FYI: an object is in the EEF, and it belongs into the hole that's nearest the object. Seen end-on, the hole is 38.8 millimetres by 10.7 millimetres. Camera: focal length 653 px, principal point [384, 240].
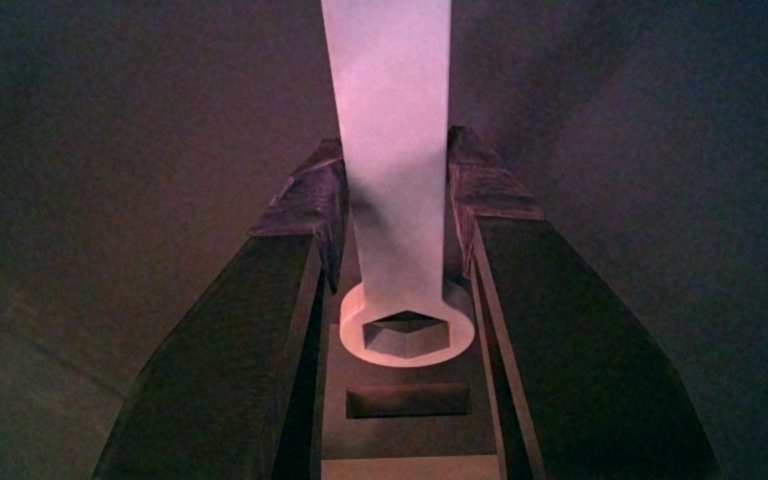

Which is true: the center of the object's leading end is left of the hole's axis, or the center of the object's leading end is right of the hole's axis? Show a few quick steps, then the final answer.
Leading end at [408, 353], hole at [408, 400]
Gap along the axis ≈ 12.1 mm
Pushed straight in, it lands at [409, 371]
Its miss has a component of 3.0 px right
Scale that way ≈ 3.18 px/mm
Offset = 3.0 / 3.18 = 0.9 mm
Answer: Right
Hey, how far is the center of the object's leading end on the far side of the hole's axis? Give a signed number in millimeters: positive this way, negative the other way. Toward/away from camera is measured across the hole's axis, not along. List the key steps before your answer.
Leading end at [408, 353], hole at [408, 400]
Gap along the axis ≈ 12.1 mm
Pushed straight in, it lands at [409, 371]
Its miss has a component of 28.8 px away from the camera
Scale that way ≈ 2.96 px/mm
Offset = 28.8 / 2.96 = 9.7 mm
Answer: +9.7
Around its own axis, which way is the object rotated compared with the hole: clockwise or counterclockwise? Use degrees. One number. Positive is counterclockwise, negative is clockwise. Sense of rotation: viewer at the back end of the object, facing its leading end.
-1
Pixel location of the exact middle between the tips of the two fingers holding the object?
[395, 140]
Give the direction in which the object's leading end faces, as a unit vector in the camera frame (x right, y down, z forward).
[0.06, 0.61, 0.79]
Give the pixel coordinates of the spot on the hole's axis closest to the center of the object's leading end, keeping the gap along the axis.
[407, 383]
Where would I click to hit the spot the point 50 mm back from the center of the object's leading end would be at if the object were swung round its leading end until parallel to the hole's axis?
[403, 257]
